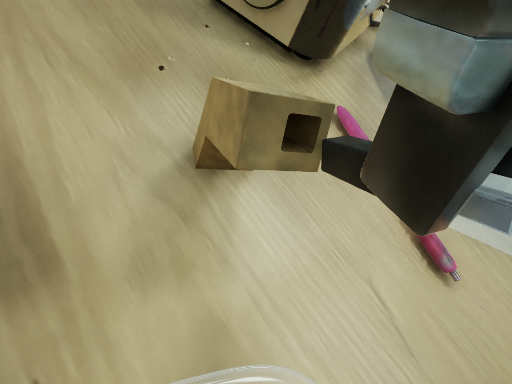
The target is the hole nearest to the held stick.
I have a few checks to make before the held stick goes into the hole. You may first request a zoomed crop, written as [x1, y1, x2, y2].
[250, 60, 390, 200]
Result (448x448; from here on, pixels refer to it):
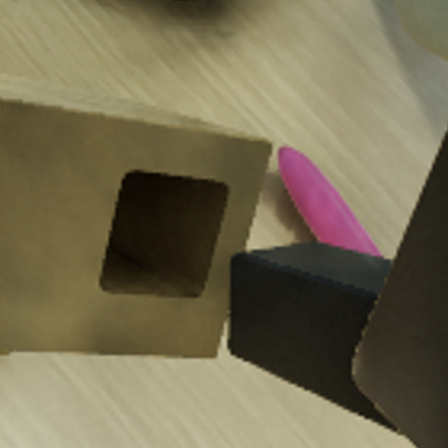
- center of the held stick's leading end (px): (270, 296)
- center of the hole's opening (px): (164, 237)
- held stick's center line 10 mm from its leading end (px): (332, 318)
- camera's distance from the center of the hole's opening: 10.6 cm
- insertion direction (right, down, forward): [-0.37, -0.41, 0.83]
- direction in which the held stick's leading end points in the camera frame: [-0.37, -0.33, 0.87]
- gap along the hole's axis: 8.3 mm
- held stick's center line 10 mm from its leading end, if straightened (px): (330, 328)
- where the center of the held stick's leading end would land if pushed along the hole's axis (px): (226, 274)

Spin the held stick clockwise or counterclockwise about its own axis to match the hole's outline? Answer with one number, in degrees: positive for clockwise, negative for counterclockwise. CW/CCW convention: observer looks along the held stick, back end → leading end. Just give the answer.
12

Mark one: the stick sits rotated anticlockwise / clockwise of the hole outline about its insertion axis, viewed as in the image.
anticlockwise

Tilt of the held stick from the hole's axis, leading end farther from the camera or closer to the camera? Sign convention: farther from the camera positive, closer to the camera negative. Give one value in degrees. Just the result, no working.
2

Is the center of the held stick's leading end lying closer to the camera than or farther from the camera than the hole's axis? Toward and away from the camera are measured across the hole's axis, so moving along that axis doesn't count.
farther

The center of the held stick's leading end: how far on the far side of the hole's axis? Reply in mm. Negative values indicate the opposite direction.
9.8

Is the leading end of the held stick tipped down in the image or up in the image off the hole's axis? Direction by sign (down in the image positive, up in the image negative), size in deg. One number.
5

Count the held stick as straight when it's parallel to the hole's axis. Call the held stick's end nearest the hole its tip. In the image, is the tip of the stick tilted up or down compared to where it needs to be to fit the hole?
down

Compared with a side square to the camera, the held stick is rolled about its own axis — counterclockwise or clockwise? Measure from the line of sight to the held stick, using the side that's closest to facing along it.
counterclockwise
